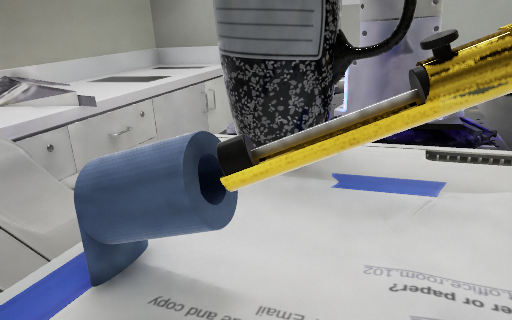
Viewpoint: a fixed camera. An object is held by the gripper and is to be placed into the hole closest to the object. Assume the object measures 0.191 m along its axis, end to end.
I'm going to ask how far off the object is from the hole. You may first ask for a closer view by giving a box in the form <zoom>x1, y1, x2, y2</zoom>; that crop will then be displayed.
<zoom>150, 0, 450, 300</zoom>
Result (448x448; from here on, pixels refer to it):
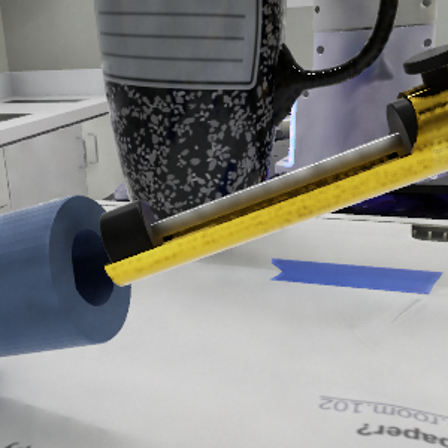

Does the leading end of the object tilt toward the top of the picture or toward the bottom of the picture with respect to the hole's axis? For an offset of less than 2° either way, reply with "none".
Down

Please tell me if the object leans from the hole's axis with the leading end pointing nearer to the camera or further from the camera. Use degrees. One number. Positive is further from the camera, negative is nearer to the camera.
-13

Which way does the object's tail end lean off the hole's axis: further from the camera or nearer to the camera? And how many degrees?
Further, 13°

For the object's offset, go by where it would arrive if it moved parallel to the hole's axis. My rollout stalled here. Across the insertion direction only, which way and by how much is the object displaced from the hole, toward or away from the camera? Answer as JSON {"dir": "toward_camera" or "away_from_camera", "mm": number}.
{"dir": "toward_camera", "mm": 2}

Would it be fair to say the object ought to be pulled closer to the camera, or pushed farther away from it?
pushed
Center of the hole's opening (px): (94, 268)
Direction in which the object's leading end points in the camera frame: [-0.92, 0.34, 0.21]
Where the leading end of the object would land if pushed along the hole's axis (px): (87, 256)
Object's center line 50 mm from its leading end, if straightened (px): (326, 207)
